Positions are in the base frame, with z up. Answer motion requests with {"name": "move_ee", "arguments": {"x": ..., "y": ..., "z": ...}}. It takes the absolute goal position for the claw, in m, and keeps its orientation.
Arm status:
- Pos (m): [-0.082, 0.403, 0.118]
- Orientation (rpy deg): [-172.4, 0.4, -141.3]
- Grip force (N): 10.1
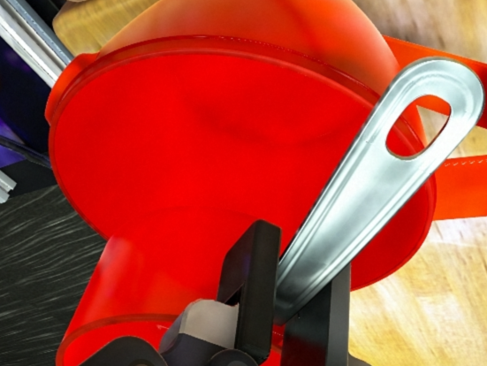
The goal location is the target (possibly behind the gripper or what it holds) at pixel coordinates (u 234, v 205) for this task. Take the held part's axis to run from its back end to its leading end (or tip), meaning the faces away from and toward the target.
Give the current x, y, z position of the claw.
[-0.082, 0.403, 0.118]
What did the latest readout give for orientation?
[-172.4, 0.4, -141.3]
